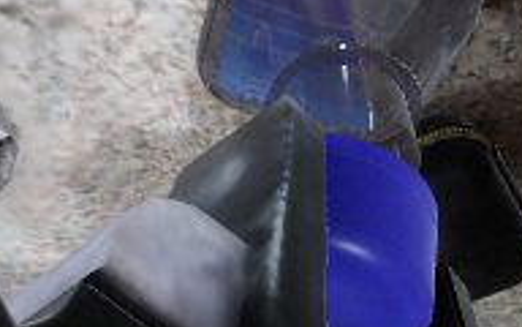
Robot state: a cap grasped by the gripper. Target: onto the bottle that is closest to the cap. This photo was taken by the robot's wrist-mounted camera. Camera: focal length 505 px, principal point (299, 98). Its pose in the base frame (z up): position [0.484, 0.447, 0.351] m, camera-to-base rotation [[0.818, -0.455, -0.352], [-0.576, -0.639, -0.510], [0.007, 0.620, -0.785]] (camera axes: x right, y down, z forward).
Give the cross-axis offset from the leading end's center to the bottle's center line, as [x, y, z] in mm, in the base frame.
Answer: [0.9, -4.2, 0.0]

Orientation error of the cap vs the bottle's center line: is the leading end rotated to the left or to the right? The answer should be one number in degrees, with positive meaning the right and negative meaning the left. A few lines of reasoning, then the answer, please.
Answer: Leading end at (336, 206)
10 mm back along its center line: (323, 260)
If it were straight, that would be at (340, 262)
The difference has a component of 16.9 px to the left
At about 7.08 px/mm, that's 16.9 / 7.08 = 2.4 mm
Its rear end leans asin(2.4 / 10) = 14° that way, so its leading end points to the right
Final answer: 14

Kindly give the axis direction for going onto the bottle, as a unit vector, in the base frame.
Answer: [0.00, 0.00, -1.00]

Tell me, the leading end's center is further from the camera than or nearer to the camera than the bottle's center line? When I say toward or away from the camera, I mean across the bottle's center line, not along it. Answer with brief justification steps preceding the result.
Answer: Leading end at (336, 206), bottle at (348, 166)
Gap along the axis ≈ 11.4 mm
Pushed straight on, it lands at (331, 154)
Its miss has a component of 13.1 px nearer to the camera
Scale that way ≈ 4.02 px/mm
Offset = 13.1 / 4.02 = 3.3 mm
Final answer: Nearer

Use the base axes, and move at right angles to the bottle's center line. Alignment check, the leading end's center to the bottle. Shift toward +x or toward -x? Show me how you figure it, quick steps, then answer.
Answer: Move to the right ≈ 2.7 mm, along [0.88, -0.47, 0.00]
Move further from the camera ≈ 3.3 mm, along [-0.47, -0.88, 0.00]
x: 2.7 × 0.88 + 3.3 × -0.47 = 0.8 mm
Final answer: +x

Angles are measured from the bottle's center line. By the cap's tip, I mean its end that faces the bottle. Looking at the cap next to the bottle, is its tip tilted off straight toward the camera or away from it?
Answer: Its tip is tilted off away from the camera.
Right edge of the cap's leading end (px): (438, 216)
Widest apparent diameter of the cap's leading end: 199 px
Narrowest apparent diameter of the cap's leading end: 131 px
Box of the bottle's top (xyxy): [277, 111, 420, 212]
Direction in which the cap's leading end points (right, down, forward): [0.23, -0.59, 0.77]
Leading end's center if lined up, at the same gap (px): (354, 218)
